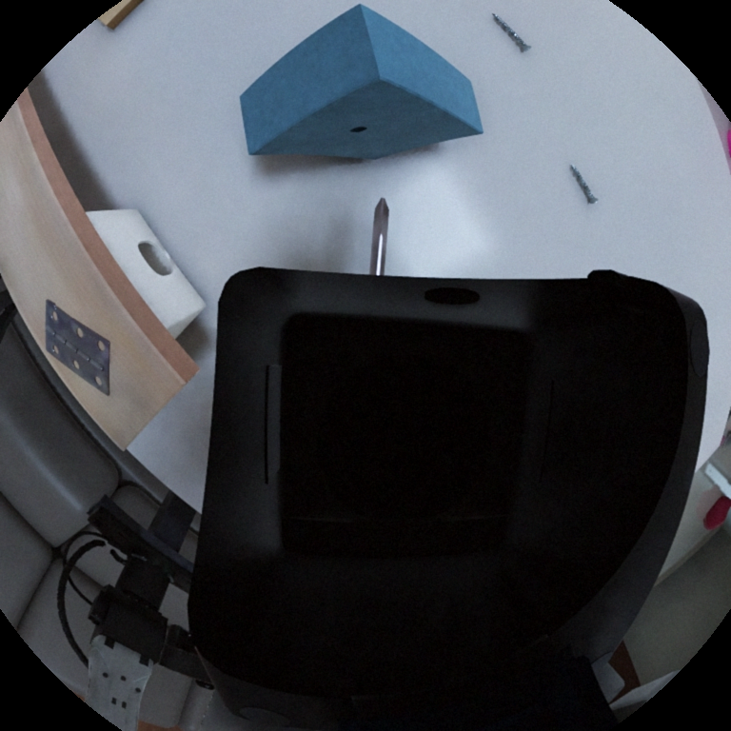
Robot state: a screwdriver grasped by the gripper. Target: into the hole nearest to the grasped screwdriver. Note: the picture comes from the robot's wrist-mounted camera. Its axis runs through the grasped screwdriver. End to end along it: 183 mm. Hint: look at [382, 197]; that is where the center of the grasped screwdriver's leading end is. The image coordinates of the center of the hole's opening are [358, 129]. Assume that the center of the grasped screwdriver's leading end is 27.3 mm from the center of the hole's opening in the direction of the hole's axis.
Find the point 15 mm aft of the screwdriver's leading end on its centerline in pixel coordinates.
[379, 240]
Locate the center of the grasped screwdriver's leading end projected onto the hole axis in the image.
[372, 200]
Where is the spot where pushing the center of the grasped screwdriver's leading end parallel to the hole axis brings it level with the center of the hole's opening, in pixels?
[368, 124]
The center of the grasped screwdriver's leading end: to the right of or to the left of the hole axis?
right
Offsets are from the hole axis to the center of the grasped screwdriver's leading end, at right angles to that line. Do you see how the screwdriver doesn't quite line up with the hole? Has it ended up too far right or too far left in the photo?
It's ended up too far right.
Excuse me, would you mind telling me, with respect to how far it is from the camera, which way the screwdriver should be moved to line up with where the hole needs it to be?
Farther from the camera
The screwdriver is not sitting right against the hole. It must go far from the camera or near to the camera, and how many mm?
Far from the camera, by 4 mm.
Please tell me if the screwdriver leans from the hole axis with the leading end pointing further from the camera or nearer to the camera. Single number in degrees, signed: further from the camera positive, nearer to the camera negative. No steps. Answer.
8
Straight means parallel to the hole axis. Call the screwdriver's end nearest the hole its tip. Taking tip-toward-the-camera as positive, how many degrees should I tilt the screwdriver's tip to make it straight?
8 degrees
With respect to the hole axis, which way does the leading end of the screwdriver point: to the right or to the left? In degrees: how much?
14 deg right
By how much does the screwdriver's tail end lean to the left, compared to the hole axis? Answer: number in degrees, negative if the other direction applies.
14
